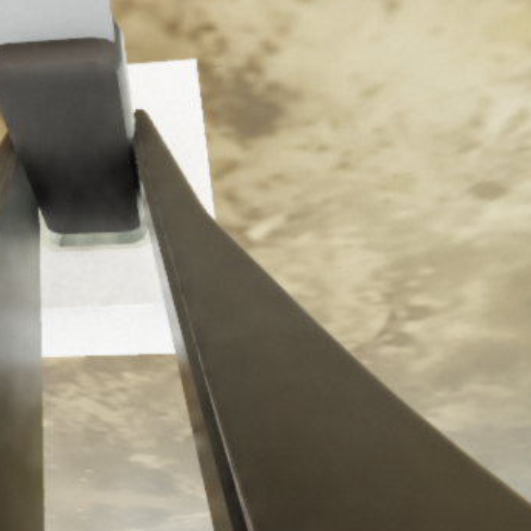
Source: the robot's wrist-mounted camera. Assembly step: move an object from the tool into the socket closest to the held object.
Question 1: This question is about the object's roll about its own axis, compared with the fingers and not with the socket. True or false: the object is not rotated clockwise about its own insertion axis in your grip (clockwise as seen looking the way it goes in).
False

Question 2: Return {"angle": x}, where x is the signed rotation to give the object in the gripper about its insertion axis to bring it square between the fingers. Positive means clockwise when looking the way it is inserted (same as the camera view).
{"angle": -6}
